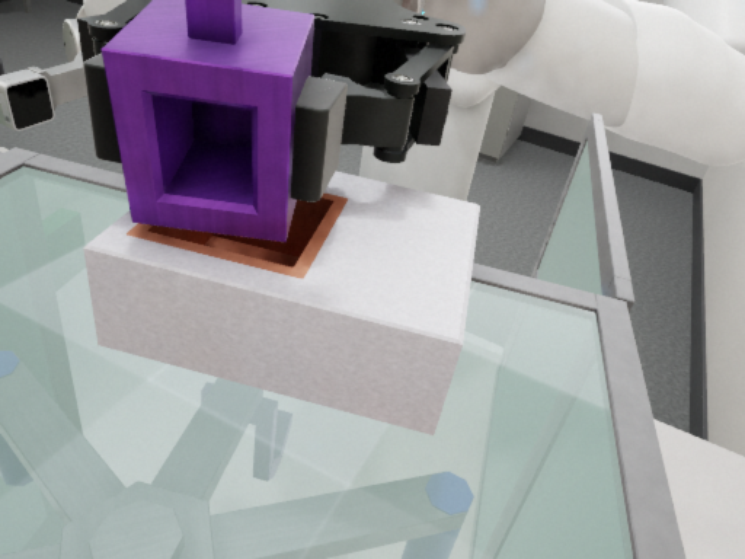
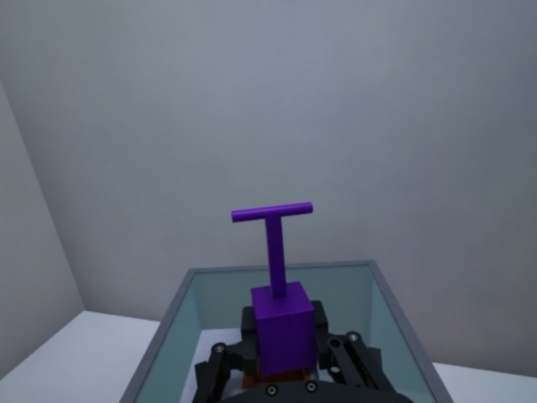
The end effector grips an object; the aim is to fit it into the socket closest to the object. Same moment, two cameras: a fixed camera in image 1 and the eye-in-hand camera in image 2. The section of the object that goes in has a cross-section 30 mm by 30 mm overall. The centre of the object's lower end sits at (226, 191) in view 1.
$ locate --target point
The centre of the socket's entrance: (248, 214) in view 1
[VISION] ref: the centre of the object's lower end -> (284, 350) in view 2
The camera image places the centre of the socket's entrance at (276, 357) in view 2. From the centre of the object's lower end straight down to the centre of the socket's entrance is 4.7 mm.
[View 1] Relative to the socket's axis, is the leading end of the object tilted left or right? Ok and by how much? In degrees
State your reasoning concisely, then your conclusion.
Leading end at (226, 191)
30 mm back along its center line: (220, 51)
If it were straight, that would be at (228, 46)
The difference has a component of 7.4 px left
At about 5.67 px/mm, that's 7.4 / 5.67 = 1.3 mm
Its top leans asin(1.3 / 30) = 2° that way, so its leading end points right
Answer: Right, 2°

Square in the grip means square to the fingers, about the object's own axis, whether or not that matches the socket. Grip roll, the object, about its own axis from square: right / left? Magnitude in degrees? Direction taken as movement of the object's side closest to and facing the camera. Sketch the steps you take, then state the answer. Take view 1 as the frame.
Across its leading end, its midline runs from (156, 181) to (296, 200)
Square in the fingers, that would run from (159, 177) to (295, 204)
So it's rolled about 7° right
Answer: Right, 7°

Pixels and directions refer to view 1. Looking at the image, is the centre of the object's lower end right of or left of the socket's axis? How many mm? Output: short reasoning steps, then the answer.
Leading end at (226, 191), socket at (248, 214)
Gap along the axis ≈ 4.7 mm
Pushed straight in, it lands at (226, 210)
Its miss has a component of 21.9 px left
Scale that way ≈ 4.7 px/mm
Offset = 21.9 / 4.7 = 4.7 mm
Answer: Left, 4.7 mm

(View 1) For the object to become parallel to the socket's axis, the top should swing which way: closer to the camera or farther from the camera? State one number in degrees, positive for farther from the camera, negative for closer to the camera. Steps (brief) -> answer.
Leading end at (226, 191)
30 mm back along its center line: (220, 51)
If it were straight, that would be at (228, 46)
The difference has a component of 5.2 px closer to the camera
At about 1.51 px/mm, that's 5.2 / 1.51 = 3.4 mm
Its top leans asin(3.4 / 30) = 7° that way, so its leading end points farther from the camera
Answer: +7

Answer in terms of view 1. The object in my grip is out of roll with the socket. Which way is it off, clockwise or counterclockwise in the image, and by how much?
Counterclockwise, by 10°.
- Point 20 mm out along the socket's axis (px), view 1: (251, 127)
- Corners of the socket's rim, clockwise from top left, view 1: (146, 231), (212, 171), (333, 200), (293, 267)
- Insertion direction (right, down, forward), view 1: [-0.15, 0.81, 0.57]
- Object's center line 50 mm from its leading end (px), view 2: (277, 271)
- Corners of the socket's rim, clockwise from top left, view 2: (252, 338), (300, 336), (305, 381), (247, 383)
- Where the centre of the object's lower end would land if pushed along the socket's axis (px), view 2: (284, 357)

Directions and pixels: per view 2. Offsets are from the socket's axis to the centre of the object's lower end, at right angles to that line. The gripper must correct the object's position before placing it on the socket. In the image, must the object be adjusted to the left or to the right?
To the left
